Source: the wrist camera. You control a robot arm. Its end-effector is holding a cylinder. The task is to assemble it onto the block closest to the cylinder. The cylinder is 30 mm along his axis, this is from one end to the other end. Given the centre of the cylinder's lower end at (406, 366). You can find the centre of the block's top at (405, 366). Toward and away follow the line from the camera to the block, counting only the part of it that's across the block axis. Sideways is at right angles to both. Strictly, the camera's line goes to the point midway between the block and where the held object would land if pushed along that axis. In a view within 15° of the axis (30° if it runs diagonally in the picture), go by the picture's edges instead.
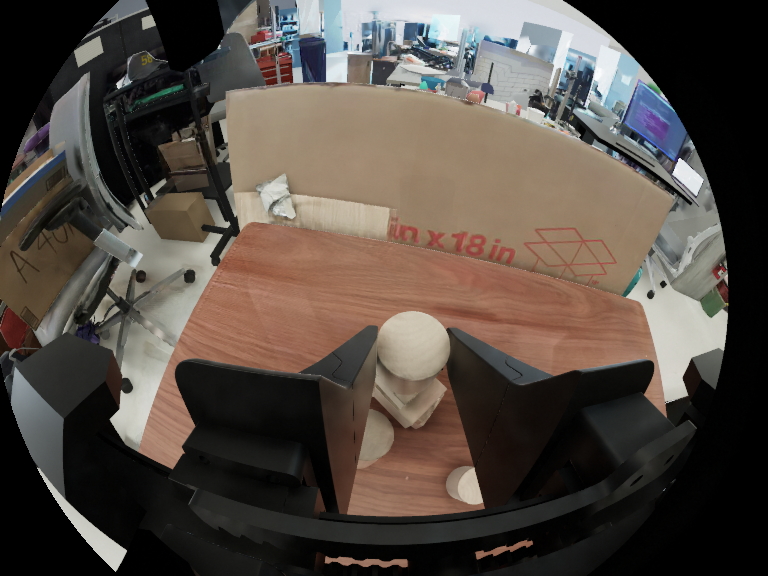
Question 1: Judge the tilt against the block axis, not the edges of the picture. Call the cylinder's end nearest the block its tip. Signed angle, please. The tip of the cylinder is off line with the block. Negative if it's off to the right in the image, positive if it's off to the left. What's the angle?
-2°
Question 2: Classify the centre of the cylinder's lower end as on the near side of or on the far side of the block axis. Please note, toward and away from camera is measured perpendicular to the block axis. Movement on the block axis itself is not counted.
near side
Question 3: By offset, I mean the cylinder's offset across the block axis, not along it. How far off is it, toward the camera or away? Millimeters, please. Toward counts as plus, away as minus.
+2.6 mm
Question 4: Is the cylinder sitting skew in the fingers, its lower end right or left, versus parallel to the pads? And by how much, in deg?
0°
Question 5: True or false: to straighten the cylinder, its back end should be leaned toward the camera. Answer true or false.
false
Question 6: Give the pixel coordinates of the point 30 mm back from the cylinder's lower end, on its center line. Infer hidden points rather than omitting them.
(414, 343)
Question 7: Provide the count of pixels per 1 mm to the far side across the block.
1.8
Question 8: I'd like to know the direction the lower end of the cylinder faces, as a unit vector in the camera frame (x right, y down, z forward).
[-0.03, 0.55, 0.83]
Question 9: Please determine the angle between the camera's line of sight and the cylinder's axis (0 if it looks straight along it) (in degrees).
18°
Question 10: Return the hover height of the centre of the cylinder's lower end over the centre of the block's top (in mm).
8.2 mm
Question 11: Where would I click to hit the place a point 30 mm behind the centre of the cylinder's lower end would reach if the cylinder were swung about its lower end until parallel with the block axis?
(417, 342)
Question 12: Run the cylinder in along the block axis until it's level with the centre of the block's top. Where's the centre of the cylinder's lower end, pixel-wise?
(404, 371)
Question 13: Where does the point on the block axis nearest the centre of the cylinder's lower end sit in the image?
(407, 361)
